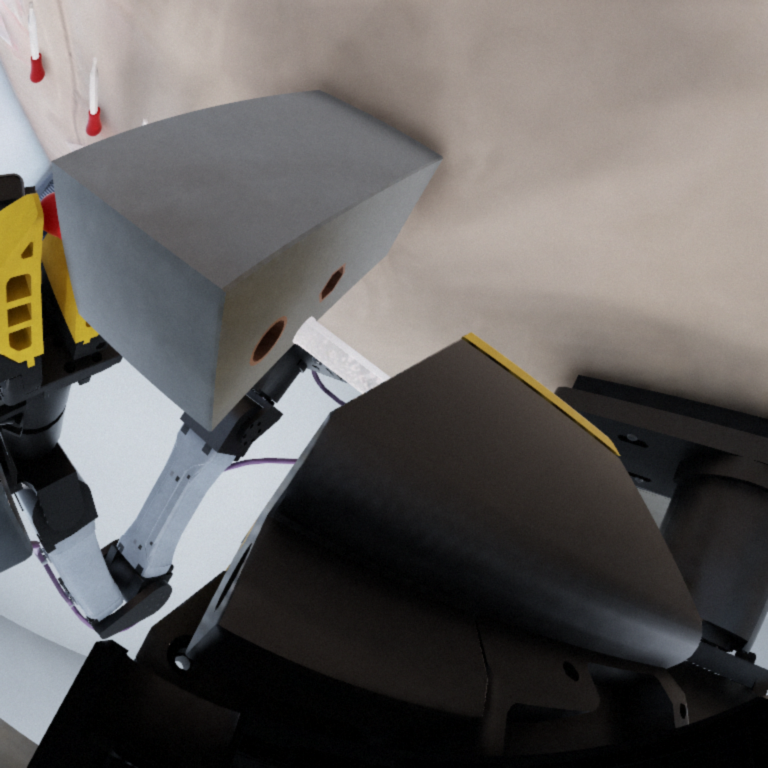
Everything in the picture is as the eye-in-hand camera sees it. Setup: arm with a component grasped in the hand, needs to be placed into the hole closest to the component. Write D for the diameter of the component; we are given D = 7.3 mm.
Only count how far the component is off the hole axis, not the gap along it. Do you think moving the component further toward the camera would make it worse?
No
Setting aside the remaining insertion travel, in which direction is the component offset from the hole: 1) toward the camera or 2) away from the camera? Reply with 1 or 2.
2
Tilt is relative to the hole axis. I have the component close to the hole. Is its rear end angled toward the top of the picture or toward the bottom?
Bottom
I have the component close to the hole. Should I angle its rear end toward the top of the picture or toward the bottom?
Top
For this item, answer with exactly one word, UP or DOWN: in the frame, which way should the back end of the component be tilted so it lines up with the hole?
UP
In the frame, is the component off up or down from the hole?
up
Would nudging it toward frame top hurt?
Yes
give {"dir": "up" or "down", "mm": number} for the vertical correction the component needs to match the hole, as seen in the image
{"dir": "down", "mm": 7}
